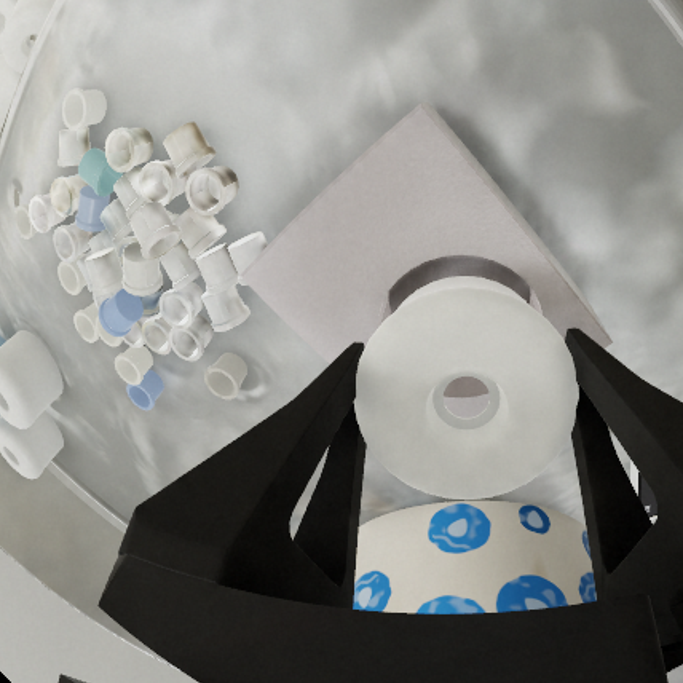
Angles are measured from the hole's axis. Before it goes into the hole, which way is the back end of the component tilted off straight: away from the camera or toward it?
The back end is tilted 19° toward the camera.

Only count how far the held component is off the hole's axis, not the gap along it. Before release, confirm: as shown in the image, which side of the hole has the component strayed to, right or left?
Right

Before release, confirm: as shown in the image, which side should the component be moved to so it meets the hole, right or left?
Left

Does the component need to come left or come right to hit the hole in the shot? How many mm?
Left, 1.0 mm

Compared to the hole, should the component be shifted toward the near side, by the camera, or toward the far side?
Toward the near side, 4.8 mm.

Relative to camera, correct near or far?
Near
